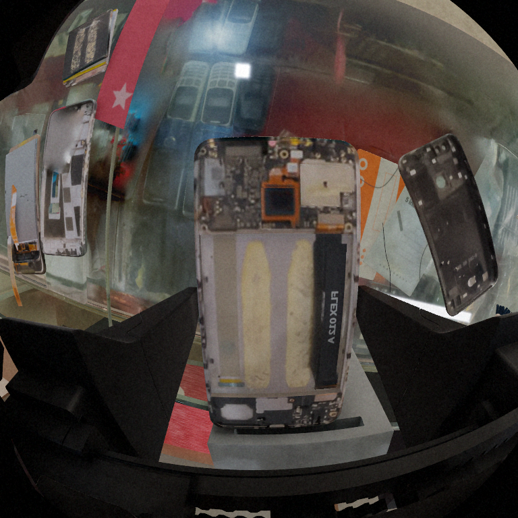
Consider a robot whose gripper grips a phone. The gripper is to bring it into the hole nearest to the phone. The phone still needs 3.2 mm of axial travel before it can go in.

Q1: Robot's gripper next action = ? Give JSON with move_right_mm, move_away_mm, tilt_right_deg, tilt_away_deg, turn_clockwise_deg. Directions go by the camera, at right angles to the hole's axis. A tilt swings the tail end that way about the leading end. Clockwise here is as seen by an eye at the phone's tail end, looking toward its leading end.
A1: {"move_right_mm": 12.7, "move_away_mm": -0.3, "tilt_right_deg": -4, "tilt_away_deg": -2, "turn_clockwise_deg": 4}
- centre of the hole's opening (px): (299,428)
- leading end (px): (275,424)
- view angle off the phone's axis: 46°
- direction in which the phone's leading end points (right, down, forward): [0.01, 0.99, 0.13]
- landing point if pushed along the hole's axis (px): (275,428)
